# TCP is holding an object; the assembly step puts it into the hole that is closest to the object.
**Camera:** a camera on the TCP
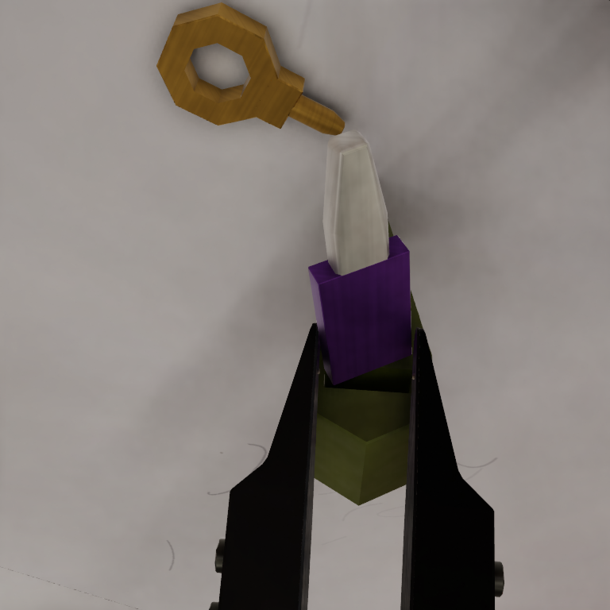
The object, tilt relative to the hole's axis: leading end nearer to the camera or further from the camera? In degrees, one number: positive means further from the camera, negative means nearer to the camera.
-1
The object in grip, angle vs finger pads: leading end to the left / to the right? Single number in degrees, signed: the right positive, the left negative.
6
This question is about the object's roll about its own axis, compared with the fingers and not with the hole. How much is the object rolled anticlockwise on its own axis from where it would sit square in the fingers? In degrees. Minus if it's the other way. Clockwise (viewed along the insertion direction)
27
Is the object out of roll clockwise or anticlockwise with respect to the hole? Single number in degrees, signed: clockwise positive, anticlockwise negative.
-26
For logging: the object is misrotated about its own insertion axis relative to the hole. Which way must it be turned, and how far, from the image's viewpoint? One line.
clockwise 26 degrees
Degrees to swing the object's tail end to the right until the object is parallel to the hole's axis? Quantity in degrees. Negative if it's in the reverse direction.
7
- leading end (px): (368, 362)
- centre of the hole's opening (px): (368, 378)
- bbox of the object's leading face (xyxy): [323, 338, 412, 386]
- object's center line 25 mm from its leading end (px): (359, 270)
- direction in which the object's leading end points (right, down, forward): [0.12, 0.69, 0.72]
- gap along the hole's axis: 0.0056 m
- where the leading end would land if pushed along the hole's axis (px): (366, 378)
